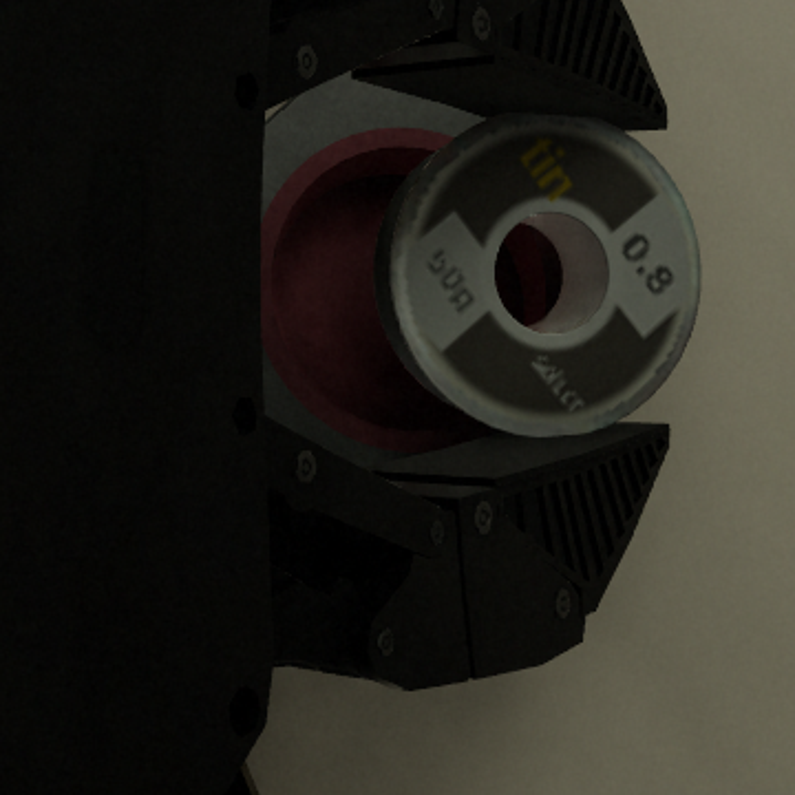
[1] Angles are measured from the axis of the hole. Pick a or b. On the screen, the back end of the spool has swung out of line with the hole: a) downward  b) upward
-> a
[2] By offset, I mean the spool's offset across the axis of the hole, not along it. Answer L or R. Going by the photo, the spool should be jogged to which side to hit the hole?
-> L
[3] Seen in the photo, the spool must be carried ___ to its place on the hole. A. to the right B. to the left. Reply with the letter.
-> B
